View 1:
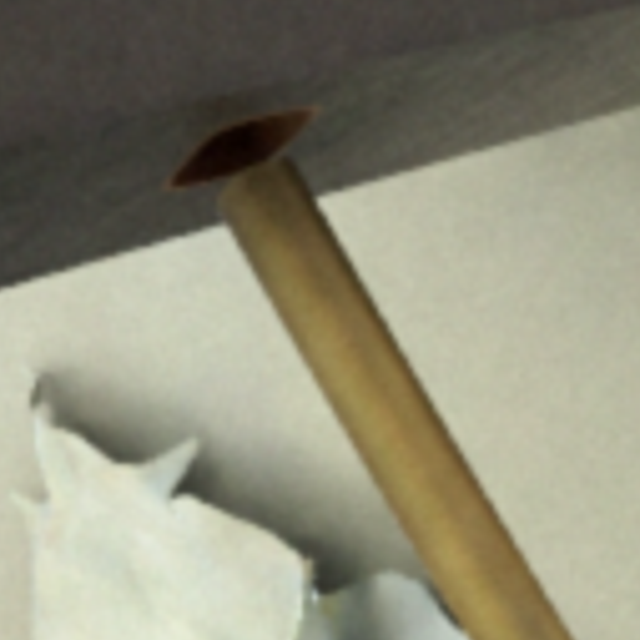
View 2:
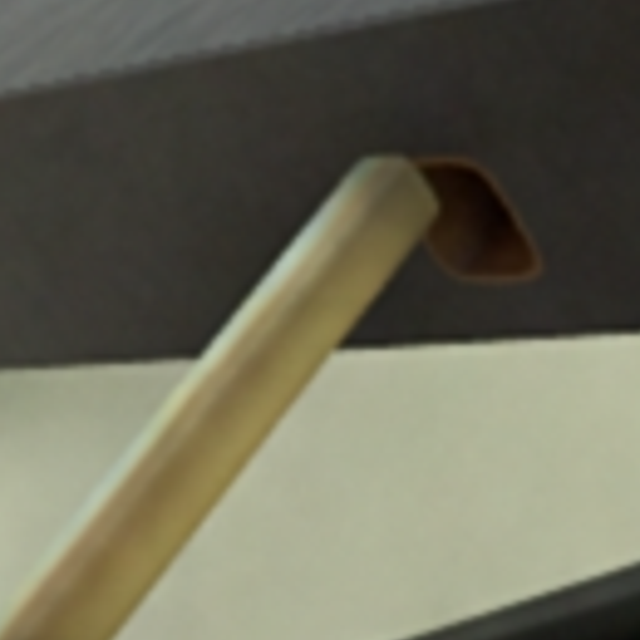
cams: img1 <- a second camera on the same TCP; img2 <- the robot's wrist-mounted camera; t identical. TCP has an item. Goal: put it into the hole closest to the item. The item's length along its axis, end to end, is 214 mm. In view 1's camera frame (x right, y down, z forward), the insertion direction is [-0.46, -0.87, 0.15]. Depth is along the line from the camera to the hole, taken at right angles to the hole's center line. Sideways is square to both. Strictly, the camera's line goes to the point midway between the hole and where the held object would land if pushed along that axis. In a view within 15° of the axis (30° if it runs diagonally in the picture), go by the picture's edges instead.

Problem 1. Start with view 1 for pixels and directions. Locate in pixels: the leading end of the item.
[252, 178]
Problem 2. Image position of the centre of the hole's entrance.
[241, 148]
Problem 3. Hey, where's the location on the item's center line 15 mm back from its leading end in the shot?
[382, 407]
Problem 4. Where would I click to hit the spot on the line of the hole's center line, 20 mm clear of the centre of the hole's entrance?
[403, 480]
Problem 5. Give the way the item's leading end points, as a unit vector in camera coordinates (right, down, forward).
[-0.52, -0.84, 0.15]
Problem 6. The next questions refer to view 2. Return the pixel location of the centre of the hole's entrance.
[464, 220]
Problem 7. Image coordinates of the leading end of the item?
[400, 184]
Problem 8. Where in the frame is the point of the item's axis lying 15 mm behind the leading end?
[242, 387]
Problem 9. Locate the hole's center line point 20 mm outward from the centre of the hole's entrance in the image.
[253, 489]
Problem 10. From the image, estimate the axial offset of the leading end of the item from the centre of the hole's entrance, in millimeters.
1
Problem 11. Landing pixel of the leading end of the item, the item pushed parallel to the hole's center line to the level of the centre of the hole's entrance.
[407, 175]
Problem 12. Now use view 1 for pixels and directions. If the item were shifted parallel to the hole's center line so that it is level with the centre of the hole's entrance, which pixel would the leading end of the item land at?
[246, 167]
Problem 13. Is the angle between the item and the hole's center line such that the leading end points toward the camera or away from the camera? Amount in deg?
1° away
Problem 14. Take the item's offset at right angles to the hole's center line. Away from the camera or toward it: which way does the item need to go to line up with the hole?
toward
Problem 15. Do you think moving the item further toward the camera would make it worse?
No
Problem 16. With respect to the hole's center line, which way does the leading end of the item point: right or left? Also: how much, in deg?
4° left
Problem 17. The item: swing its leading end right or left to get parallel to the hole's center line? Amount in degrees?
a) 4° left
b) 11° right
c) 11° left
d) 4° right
d
